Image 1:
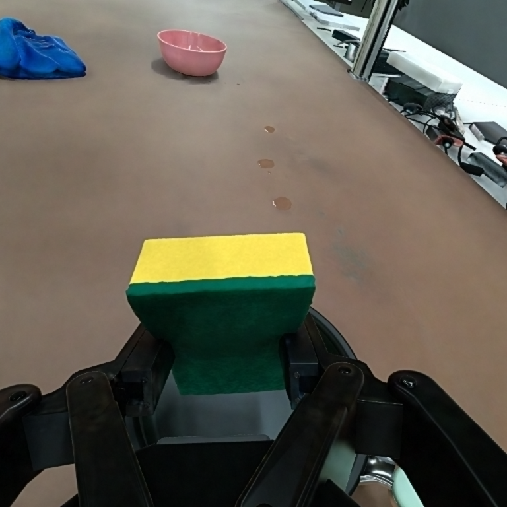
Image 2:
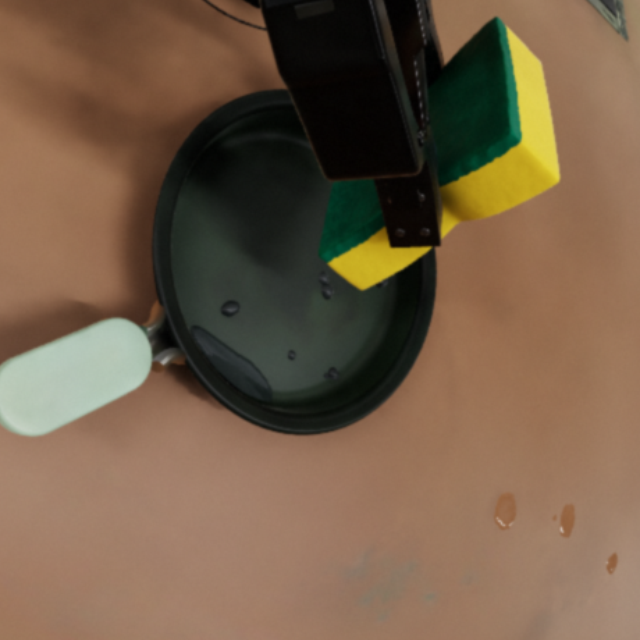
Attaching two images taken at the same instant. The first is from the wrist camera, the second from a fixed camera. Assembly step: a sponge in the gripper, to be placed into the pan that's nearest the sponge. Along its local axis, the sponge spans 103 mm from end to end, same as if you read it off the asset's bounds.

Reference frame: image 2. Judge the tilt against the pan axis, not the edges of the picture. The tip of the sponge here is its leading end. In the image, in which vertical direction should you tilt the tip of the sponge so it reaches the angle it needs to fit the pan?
Up
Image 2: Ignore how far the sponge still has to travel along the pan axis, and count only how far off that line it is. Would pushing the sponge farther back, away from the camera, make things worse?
Yes
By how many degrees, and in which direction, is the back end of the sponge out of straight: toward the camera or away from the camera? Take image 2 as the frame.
8°, away from the camera
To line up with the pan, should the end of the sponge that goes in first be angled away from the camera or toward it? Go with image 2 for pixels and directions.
away
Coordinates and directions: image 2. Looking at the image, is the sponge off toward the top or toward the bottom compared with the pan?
It's off toward the top of the image.
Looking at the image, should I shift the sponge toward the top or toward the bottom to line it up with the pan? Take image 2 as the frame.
Shift it toward the bottom of the image.
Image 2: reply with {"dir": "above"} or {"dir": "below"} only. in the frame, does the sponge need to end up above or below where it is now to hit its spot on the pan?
{"dir": "below"}
